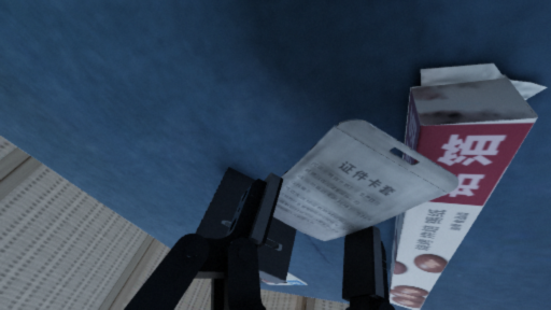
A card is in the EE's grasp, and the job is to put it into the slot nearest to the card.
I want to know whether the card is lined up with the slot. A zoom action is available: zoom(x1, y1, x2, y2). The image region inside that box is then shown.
zoom(170, 0, 480, 310)
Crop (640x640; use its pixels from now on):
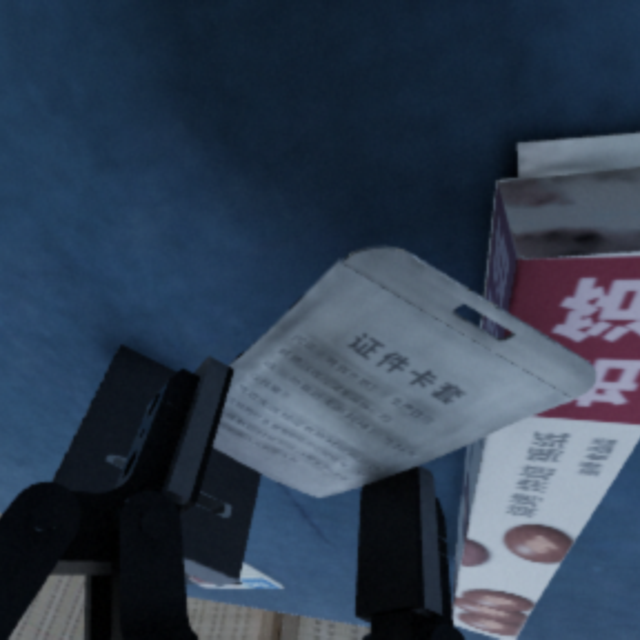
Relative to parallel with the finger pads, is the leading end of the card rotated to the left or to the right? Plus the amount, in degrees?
0°
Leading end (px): (247, 464)
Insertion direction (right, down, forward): [-0.42, 0.52, 0.74]
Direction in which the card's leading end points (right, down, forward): [-0.42, 0.51, 0.76]
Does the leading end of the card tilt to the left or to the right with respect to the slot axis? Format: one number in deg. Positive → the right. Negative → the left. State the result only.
0
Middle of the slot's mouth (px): (170, 485)
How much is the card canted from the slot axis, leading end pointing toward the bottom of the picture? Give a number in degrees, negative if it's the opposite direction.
-1
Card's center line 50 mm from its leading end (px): (340, 406)
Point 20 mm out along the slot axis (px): (186, 473)
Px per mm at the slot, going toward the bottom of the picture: 2.1
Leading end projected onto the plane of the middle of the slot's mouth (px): (158, 522)
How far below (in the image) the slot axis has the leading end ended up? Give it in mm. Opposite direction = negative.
17
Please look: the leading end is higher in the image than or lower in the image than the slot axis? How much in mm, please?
Lower, 17 mm
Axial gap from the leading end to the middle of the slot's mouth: 88 mm
